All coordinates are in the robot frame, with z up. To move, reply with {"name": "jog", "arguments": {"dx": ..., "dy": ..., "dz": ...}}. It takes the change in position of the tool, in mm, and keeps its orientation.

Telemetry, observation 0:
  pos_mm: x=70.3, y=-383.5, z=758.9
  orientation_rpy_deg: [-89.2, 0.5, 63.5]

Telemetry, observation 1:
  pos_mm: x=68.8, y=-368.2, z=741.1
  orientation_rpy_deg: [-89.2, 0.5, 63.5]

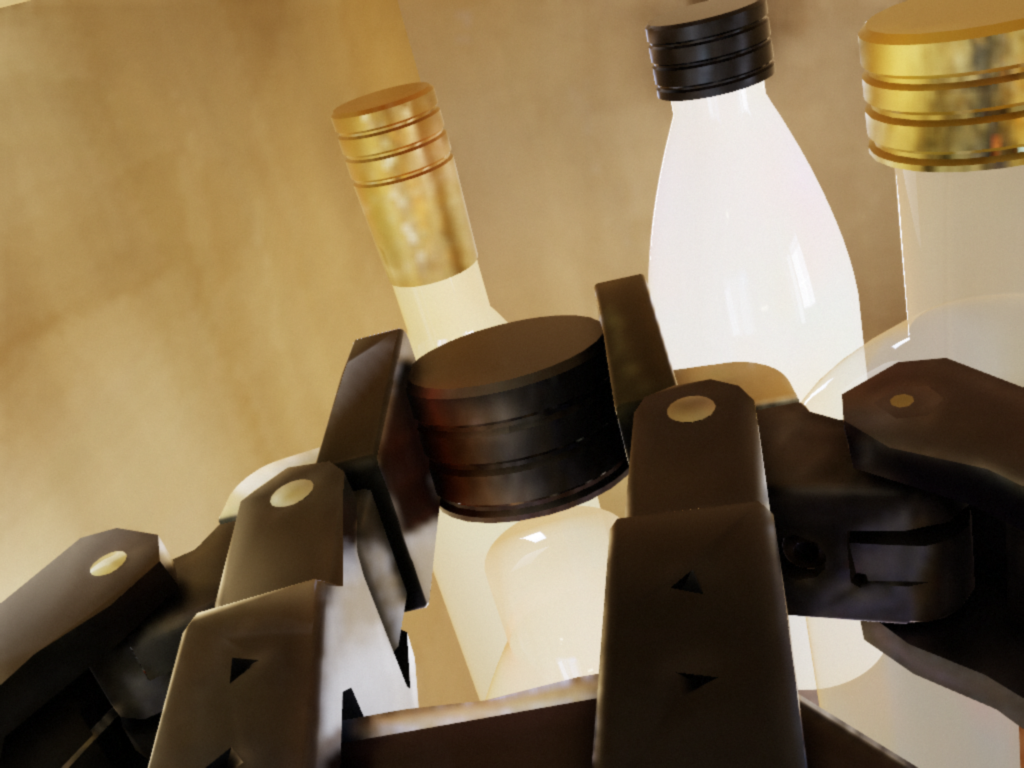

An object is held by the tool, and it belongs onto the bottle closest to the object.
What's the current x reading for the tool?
68.8

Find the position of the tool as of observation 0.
x=70.3, y=-383.5, z=758.9
